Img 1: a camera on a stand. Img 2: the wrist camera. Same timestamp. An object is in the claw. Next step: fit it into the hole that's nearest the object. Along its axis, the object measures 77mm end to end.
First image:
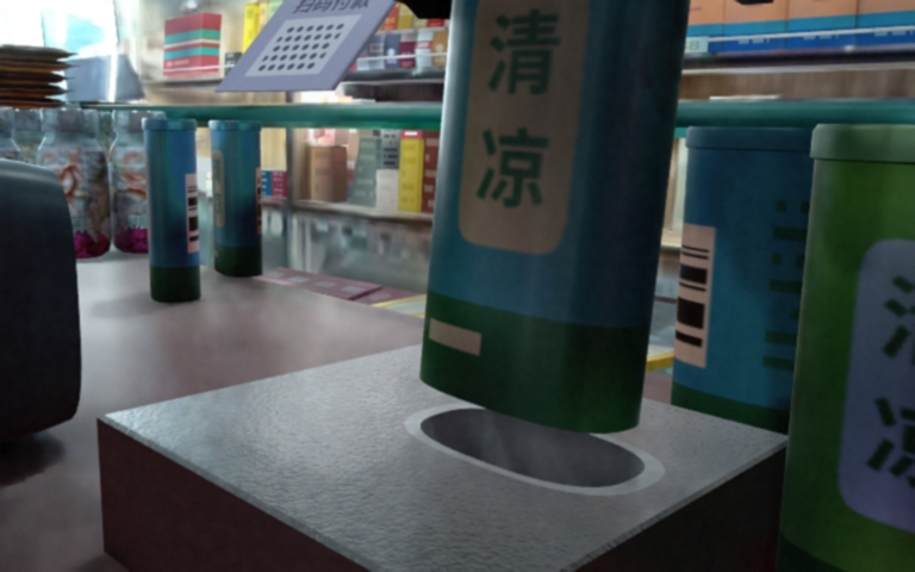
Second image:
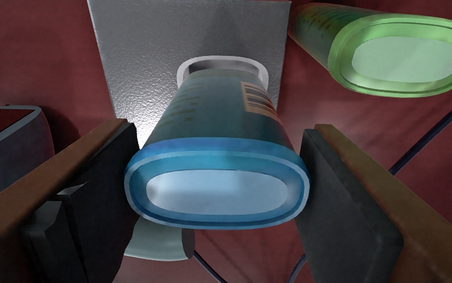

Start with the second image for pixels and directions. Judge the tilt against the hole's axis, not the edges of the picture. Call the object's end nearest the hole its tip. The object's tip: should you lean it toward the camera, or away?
toward
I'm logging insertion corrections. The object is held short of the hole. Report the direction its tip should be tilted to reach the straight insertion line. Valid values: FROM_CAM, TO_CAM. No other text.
TO_CAM
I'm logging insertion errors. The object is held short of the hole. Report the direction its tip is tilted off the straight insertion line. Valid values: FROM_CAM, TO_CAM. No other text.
FROM_CAM
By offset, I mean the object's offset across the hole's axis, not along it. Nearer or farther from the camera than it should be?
farther
